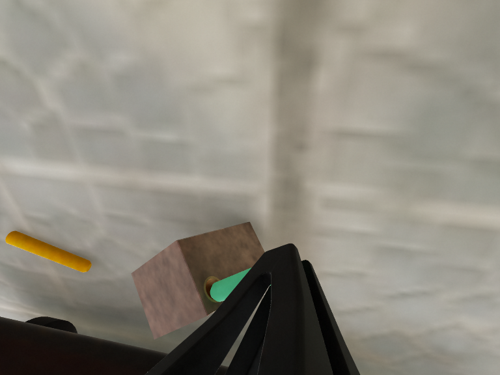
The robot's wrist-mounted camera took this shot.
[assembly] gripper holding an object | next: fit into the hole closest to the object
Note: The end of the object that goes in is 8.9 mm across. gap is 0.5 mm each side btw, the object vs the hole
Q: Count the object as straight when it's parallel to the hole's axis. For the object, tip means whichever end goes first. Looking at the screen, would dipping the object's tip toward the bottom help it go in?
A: Yes
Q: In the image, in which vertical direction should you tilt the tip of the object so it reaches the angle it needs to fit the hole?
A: Down
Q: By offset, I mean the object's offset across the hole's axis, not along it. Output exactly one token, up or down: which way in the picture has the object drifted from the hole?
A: down
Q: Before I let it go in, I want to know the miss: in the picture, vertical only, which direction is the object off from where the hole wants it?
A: Down
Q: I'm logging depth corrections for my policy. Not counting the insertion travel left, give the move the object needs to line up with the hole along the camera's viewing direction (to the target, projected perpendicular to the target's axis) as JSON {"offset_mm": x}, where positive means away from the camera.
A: {"offset_mm": 2}
